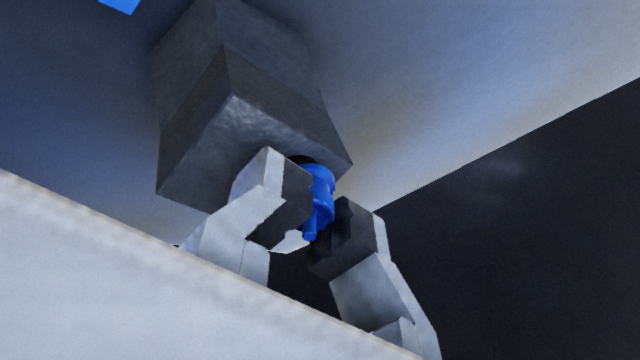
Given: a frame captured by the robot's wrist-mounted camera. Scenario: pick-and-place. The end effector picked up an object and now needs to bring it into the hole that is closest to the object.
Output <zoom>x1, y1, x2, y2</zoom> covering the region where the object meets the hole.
<zoom>230, 140, 360, 270</zoom>
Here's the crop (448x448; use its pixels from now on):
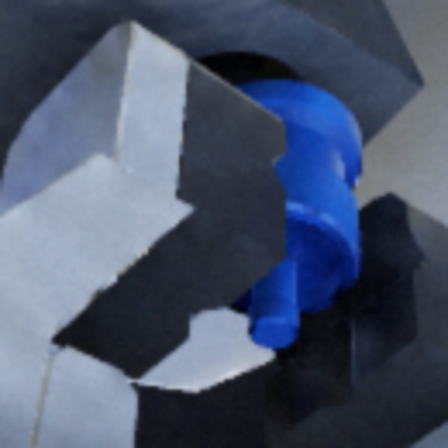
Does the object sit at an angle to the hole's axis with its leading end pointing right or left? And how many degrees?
14° right
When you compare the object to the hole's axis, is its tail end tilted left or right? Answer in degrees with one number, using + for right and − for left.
-14
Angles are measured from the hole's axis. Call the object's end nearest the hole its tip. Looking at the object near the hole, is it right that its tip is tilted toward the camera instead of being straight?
No
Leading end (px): (277,140)
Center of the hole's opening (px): (225,124)
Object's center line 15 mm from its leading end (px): (274,265)
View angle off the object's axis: 42°
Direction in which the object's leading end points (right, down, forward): [0.00, -0.66, 0.75]
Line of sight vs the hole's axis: 42°
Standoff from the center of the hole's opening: 3.3 mm
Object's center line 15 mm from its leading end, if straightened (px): (319,261)
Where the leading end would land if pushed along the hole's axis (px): (269,116)
